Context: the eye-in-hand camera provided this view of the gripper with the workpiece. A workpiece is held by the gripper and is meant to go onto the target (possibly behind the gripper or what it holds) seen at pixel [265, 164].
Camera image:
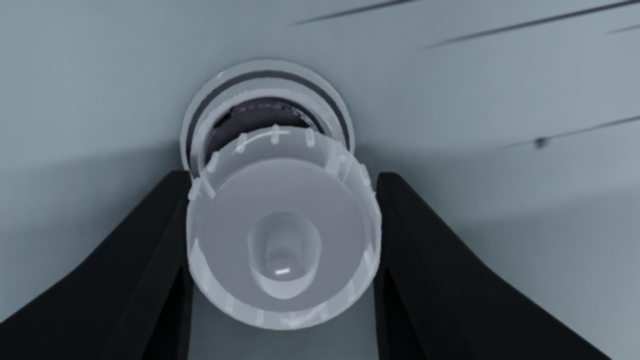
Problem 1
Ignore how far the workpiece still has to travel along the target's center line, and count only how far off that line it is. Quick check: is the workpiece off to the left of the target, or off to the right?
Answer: It's off to the right.
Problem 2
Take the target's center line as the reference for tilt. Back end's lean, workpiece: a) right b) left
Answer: b
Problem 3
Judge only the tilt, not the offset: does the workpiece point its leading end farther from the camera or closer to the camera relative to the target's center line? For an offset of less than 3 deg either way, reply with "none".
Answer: Farther
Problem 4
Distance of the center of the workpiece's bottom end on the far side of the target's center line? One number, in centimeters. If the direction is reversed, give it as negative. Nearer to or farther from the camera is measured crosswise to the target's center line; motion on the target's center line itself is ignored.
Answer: 0.78
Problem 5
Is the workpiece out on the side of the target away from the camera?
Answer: Yes
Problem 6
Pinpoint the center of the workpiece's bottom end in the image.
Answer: (284, 215)
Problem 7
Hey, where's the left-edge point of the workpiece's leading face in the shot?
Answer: (188, 223)
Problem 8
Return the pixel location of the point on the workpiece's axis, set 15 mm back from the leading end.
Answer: (283, 252)
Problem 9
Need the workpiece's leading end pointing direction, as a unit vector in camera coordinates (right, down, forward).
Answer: [-0.05, -0.30, 0.95]
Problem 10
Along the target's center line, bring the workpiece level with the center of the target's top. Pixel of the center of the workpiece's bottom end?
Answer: (282, 204)
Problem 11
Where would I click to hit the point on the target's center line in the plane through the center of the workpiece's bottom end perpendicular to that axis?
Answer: (266, 173)
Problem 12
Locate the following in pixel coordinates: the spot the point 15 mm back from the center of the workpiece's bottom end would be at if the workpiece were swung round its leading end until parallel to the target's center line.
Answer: (290, 266)
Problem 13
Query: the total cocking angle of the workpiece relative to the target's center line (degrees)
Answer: 9
